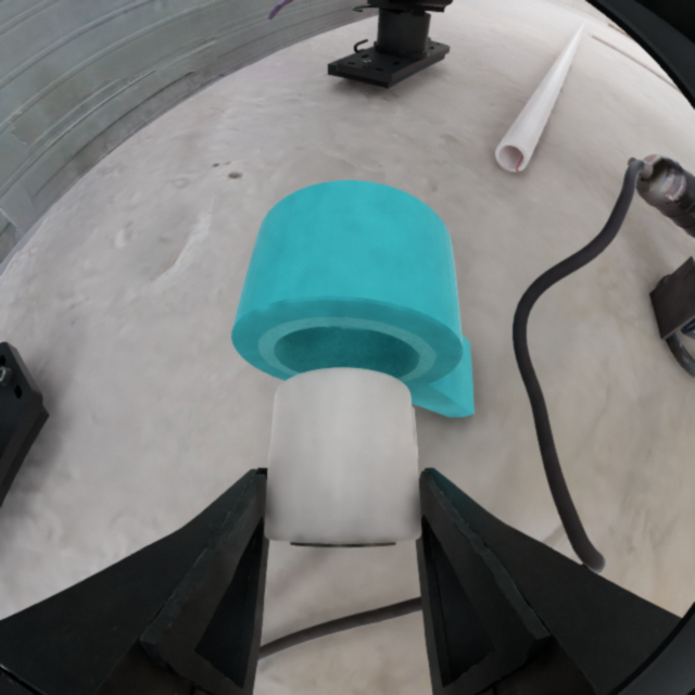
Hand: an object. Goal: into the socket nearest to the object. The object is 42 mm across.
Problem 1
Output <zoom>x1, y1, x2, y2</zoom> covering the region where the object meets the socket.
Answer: <zoom>170, 260, 480, 570</zoom>
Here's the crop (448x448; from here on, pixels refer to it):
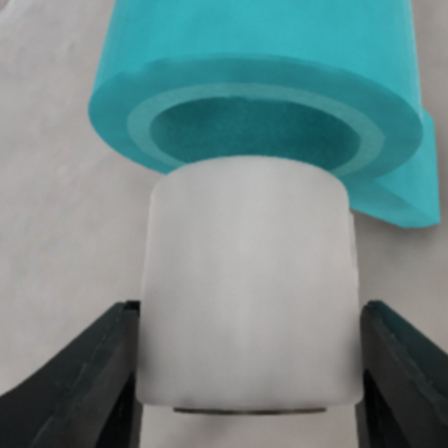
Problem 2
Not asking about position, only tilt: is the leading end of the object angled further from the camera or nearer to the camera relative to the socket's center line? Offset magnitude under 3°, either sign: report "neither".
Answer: further
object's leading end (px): (249, 199)
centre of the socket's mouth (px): (253, 145)
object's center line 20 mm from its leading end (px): (249, 291)
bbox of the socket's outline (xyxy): [149, 96, 360, 178]
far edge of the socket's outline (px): (251, 177)
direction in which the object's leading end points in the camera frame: [0.00, -0.85, 0.53]
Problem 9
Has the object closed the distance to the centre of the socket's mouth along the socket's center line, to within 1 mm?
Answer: no
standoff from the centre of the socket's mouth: 12 mm
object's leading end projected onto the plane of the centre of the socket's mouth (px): (253, 149)
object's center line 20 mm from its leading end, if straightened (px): (242, 293)
